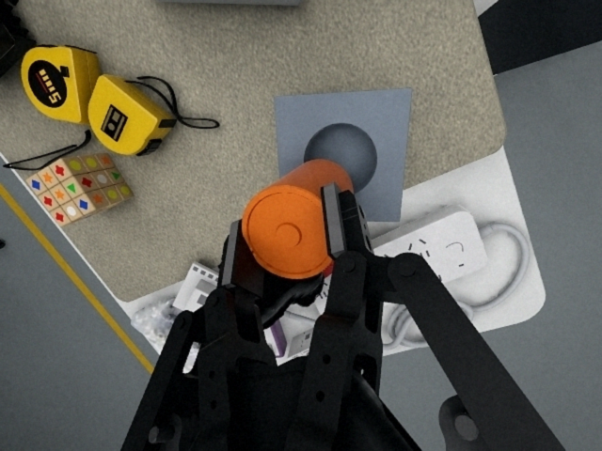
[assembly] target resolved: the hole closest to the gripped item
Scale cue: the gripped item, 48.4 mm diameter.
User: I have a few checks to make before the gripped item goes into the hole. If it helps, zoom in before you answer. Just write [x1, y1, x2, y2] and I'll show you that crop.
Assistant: [230, 100, 420, 290]
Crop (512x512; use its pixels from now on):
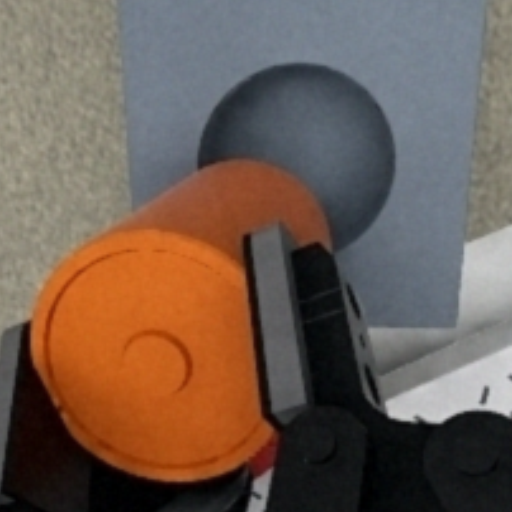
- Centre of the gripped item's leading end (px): [241, 248]
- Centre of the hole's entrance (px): [293, 167]
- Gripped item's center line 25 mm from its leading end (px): [222, 274]
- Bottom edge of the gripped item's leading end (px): [240, 329]
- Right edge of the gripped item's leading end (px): [331, 254]
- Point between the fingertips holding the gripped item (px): [159, 323]
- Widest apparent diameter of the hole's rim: 201 px
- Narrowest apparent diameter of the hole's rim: 193 px
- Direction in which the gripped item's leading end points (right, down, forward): [0.25, -0.37, 0.89]
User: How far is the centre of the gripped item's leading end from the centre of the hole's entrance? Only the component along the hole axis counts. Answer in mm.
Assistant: Hard to tell when looking along the axis: roughly 0 to 13 mm. A side view would settle it.
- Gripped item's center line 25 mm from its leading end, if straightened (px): [232, 272]
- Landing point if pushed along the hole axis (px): [243, 243]
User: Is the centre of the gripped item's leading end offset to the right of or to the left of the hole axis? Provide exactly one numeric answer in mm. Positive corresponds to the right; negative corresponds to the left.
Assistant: -12.9
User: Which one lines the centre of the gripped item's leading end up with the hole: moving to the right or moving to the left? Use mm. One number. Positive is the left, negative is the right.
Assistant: -12.9
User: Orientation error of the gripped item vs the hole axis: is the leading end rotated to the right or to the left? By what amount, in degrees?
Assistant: Right, 6°
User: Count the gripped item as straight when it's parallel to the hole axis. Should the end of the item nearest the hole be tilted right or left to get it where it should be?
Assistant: left
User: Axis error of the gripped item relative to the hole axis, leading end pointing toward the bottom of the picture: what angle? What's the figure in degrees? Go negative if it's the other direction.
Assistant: -1
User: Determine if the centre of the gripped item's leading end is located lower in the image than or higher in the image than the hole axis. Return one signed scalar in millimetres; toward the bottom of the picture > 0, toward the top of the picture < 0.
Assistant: +21.5
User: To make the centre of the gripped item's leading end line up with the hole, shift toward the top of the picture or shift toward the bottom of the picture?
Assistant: Up
